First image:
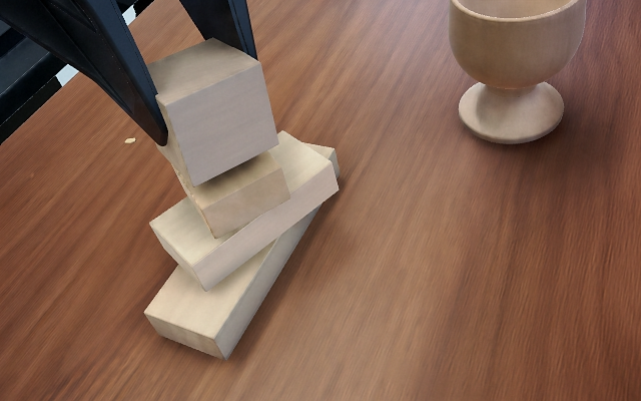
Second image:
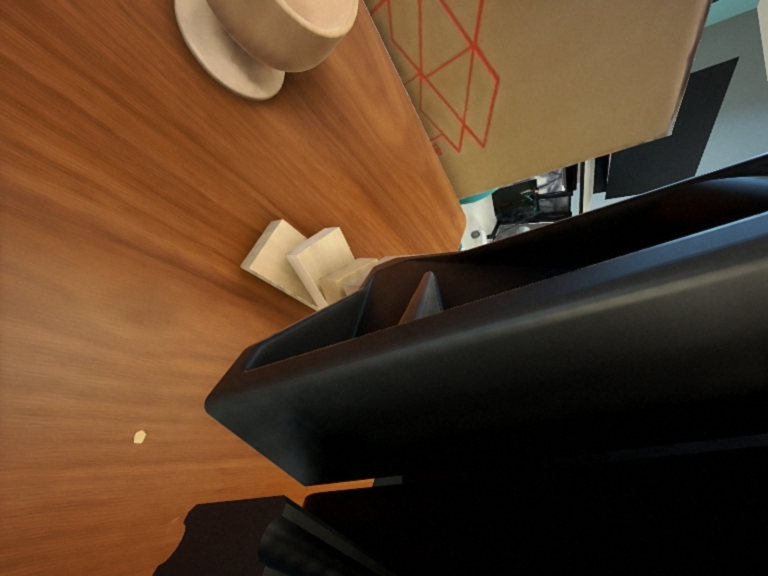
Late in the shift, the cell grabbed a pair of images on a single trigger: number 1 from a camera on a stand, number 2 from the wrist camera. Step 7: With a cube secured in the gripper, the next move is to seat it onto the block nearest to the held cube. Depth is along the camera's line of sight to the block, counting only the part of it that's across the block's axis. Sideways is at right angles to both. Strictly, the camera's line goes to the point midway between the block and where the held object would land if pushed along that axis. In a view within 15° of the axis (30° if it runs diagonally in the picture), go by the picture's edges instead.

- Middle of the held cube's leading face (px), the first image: [217, 147]
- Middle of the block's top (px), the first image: [223, 162]
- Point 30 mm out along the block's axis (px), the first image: [192, 87]
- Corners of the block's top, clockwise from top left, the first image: [168, 159], [244, 121], [282, 166], [200, 209]
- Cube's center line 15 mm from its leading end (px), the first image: [204, 106]
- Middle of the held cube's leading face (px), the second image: [376, 296]
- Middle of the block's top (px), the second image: [366, 294]
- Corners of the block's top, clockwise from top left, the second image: [335, 281], [378, 257], [390, 304], [353, 333]
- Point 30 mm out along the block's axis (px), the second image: [413, 303]
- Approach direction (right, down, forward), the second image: [-0.73, -0.11, 0.67]
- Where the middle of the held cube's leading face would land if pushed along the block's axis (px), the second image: [366, 294]
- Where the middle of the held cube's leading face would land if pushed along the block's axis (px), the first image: [224, 163]
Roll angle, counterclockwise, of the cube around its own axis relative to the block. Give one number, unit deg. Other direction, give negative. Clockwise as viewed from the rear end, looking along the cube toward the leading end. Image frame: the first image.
5
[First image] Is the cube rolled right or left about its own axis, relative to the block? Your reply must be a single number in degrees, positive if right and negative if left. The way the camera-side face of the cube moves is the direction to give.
5
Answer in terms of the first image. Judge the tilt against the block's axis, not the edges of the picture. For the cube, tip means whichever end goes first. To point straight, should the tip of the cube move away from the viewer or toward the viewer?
away
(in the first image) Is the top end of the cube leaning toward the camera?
No
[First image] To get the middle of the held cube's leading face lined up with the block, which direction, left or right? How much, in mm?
0.1 mm left
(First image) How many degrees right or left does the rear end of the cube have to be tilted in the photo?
4° left.
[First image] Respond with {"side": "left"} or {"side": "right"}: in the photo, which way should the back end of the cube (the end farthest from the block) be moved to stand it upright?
{"side": "left"}
